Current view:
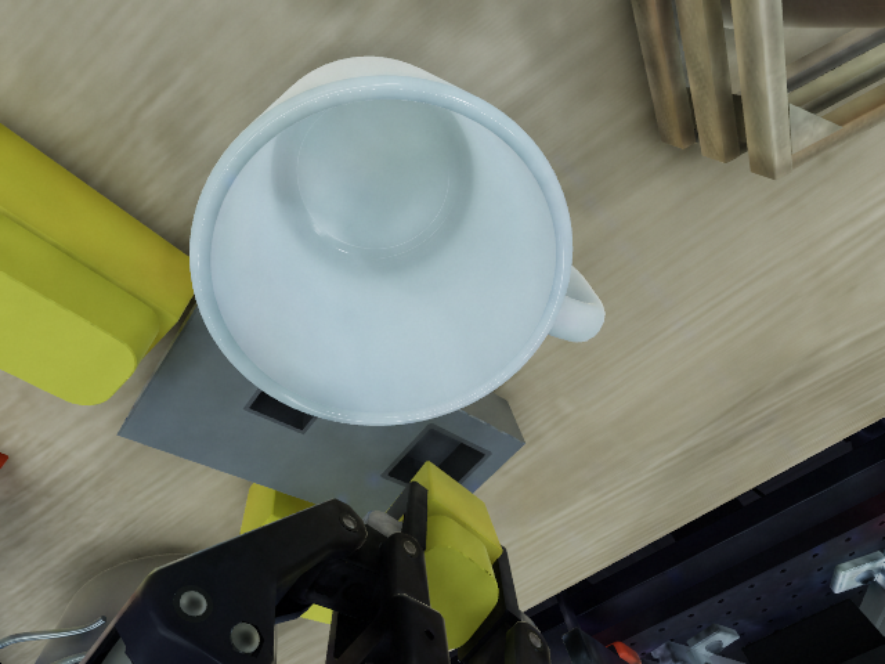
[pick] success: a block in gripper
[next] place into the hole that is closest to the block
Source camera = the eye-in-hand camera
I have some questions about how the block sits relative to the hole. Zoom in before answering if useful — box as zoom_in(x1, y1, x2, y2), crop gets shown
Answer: zoom_in(270, 314, 620, 664)
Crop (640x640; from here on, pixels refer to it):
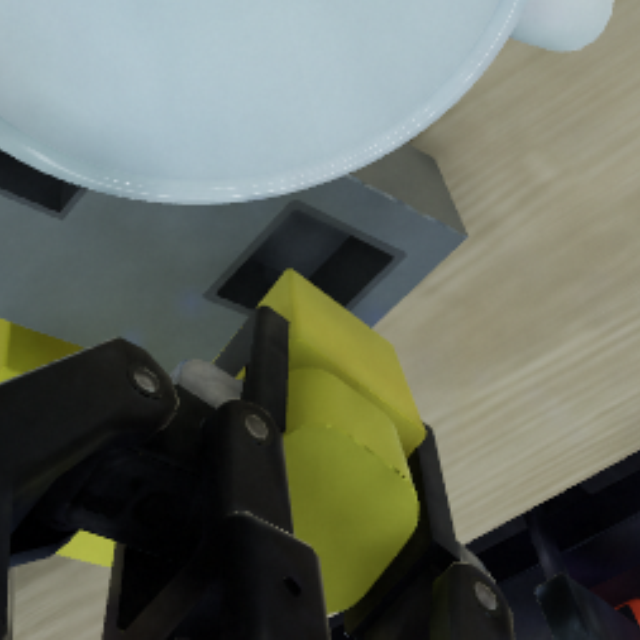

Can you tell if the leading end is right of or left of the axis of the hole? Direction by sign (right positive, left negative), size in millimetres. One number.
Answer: -5

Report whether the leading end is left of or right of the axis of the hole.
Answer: Left

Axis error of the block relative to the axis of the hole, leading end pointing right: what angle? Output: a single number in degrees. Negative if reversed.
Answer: 0.8

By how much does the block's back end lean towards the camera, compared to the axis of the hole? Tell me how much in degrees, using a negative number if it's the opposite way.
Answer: 28.4

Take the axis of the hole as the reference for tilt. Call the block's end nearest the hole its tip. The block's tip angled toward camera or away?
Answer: away
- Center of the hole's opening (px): [305, 275]
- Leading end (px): [299, 360]
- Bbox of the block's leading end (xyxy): [202, 265, 396, 454]
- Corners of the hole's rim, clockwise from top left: [295, 208], [396, 257], [315, 335], [214, 294]
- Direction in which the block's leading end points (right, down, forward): [-0.08, -0.07, 0.99]
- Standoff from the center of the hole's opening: 23 mm
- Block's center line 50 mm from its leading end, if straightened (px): [342, 594]
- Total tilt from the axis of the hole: 28.4°
